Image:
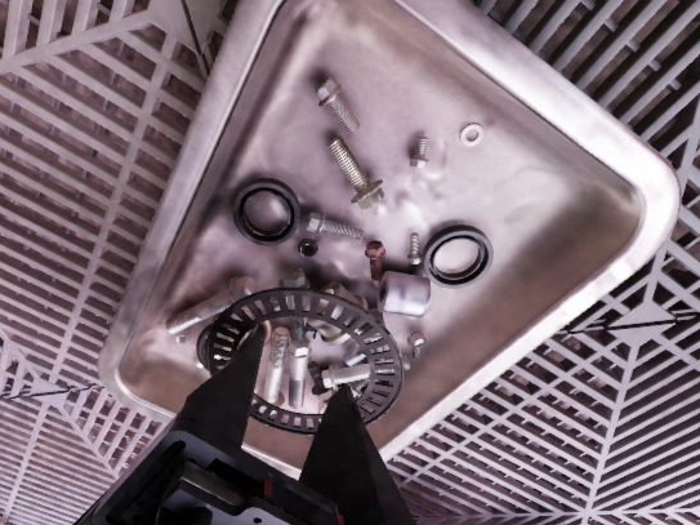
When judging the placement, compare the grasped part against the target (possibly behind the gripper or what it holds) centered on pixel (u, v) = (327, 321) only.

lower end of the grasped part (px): [301, 368]
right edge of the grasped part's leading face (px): [401, 382]
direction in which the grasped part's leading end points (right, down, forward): [0.18, -0.59, 0.79]
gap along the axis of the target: 23.2 mm
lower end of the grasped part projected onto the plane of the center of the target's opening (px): [304, 337]

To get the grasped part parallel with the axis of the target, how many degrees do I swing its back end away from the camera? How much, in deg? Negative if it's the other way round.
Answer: -1

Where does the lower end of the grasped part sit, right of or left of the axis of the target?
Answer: left

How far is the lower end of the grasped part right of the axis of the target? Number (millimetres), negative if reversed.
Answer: -10.9

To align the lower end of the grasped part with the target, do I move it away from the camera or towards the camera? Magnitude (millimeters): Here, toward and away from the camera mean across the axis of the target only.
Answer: 12.1 mm towards

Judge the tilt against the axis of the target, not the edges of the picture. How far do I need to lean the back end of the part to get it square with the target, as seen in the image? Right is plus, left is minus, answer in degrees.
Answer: 4°

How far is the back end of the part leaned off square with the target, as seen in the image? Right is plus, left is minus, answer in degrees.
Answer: -4°
